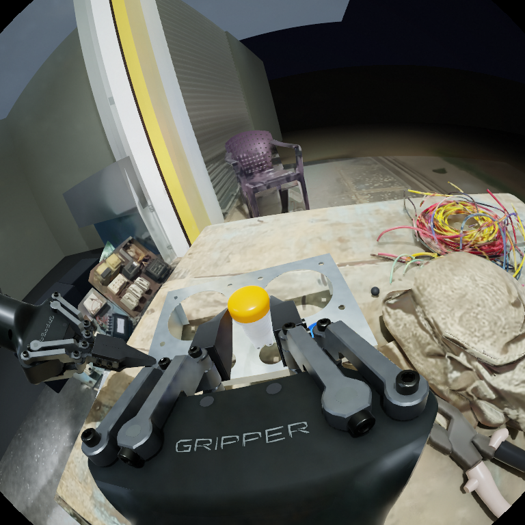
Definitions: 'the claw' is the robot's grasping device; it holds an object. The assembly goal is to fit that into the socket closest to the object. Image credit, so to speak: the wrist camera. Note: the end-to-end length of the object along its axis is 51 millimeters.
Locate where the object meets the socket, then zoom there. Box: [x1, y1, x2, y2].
[230, 270, 340, 380]
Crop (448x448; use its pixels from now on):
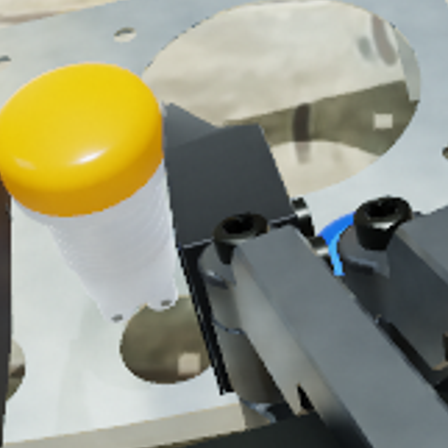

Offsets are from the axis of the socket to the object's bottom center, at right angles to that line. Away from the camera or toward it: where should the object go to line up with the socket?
Toward it

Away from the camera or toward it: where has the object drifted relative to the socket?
Away from it

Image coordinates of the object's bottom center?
[138, 295]

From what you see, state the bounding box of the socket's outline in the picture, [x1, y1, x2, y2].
[118, 294, 226, 384]

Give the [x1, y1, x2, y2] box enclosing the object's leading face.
[97, 262, 180, 330]

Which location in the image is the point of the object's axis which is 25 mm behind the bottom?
[106, 213]

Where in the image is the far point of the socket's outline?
[156, 298]

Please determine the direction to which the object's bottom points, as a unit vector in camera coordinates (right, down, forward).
[0.22, 0.79, 0.57]

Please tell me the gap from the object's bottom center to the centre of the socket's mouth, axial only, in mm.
13.6

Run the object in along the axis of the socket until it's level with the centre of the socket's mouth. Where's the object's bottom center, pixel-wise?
[154, 334]
